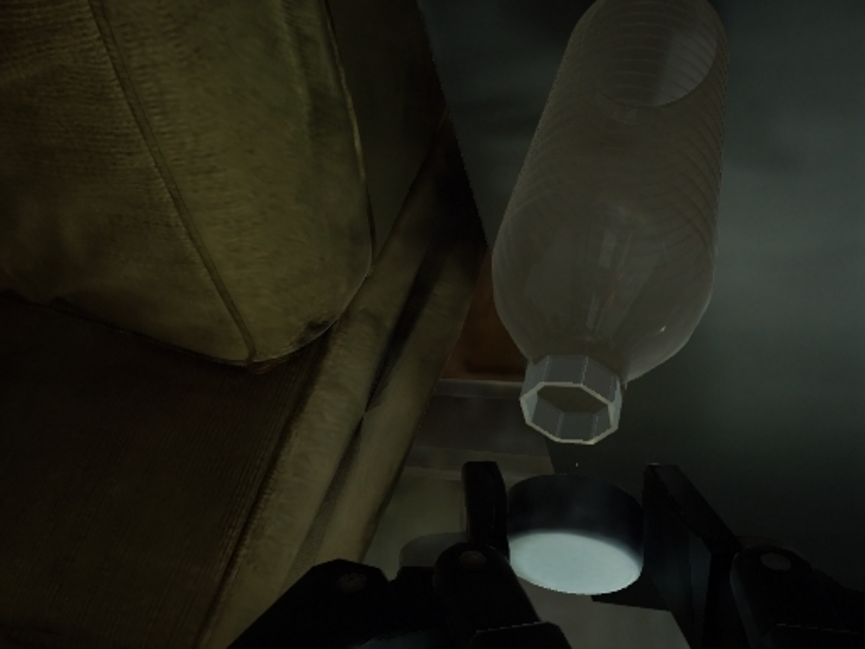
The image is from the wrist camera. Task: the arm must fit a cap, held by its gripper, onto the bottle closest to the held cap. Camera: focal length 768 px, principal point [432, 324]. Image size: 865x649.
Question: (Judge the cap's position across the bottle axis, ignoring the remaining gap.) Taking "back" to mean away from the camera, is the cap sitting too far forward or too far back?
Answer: too far forward
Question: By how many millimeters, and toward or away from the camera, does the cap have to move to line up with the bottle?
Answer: 2.5 mm away from the camera.
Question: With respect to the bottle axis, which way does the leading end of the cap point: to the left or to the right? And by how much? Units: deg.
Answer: left, 4 deg
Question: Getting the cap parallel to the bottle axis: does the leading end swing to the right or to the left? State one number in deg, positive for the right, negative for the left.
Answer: 4
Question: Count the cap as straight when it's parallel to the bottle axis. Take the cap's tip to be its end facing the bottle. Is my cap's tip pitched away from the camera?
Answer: No.
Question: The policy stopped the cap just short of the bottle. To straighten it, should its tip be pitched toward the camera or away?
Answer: Its tip should be pitched away from the camera.
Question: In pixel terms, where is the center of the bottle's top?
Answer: [568, 414]
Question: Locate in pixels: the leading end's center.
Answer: [573, 509]
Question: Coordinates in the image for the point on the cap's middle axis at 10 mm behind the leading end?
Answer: [568, 552]
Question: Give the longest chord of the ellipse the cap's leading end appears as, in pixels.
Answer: 141 px
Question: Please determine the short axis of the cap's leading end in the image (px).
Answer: 68 px
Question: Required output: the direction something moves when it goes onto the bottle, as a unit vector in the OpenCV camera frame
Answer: [0.27, -0.69, 0.67]
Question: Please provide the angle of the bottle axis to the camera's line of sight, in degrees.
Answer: 52 deg
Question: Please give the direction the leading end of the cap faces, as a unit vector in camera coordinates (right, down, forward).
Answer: [0.21, -0.74, 0.64]
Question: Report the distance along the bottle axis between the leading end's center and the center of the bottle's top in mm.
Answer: 27.6 mm
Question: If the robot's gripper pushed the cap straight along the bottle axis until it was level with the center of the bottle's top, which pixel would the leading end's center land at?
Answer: [590, 412]
